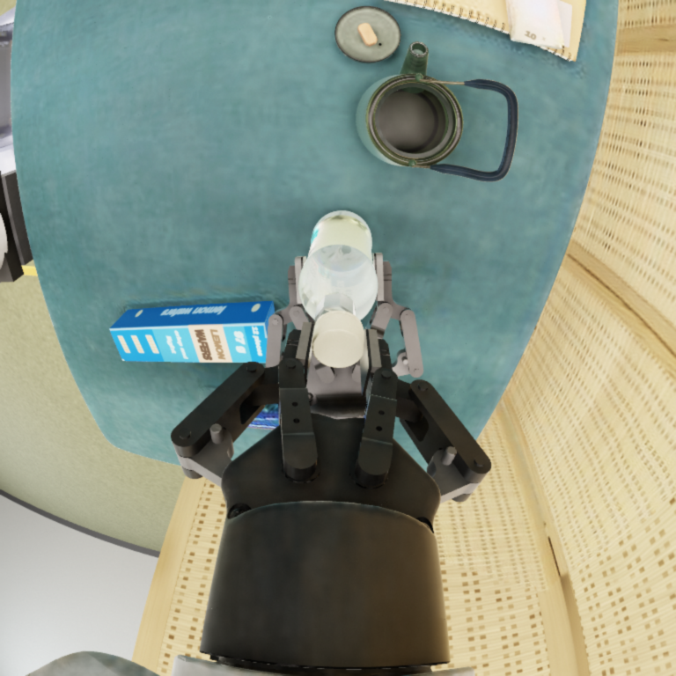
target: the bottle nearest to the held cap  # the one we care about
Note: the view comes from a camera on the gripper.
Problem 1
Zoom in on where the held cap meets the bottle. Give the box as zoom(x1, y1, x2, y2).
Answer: zoom(290, 260, 390, 360)
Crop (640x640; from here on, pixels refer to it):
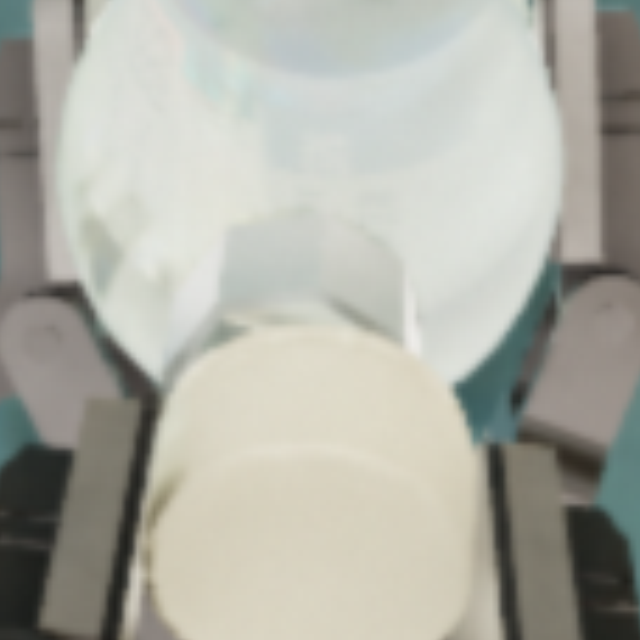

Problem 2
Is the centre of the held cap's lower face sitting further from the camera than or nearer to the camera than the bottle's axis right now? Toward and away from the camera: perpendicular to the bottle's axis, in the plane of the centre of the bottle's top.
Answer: Further

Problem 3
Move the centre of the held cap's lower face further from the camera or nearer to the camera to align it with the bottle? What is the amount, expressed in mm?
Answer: Nearer, 3.5 mm

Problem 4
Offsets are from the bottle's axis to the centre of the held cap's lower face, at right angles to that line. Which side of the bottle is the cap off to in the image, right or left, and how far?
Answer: Right, 2.5 mm

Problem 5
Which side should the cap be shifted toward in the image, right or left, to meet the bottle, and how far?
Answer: Left, 2.5 mm

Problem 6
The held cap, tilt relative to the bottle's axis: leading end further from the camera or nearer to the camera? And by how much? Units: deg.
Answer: Nearer, 5°

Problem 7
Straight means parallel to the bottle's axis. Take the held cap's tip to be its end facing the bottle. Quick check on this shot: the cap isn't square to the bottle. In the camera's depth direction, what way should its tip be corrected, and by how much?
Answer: Away from the camera, 5°

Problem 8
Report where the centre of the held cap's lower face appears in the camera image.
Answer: (314, 446)

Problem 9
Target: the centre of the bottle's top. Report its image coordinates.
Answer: (291, 400)

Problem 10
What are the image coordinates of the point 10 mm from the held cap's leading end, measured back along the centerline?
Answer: (310, 514)

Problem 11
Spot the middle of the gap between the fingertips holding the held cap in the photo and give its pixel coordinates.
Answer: (307, 541)

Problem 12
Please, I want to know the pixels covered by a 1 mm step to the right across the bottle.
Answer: 10.4

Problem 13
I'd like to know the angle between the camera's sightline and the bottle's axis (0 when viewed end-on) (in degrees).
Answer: 33°

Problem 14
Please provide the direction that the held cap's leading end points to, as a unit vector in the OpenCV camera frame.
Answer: [0.04, -0.65, 0.76]

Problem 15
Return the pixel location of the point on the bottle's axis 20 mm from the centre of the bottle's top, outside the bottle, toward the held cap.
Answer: (282, 521)

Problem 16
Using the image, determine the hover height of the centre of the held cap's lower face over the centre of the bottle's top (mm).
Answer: 2.6 mm

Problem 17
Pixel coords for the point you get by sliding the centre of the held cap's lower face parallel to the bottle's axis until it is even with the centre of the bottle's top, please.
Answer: (315, 432)
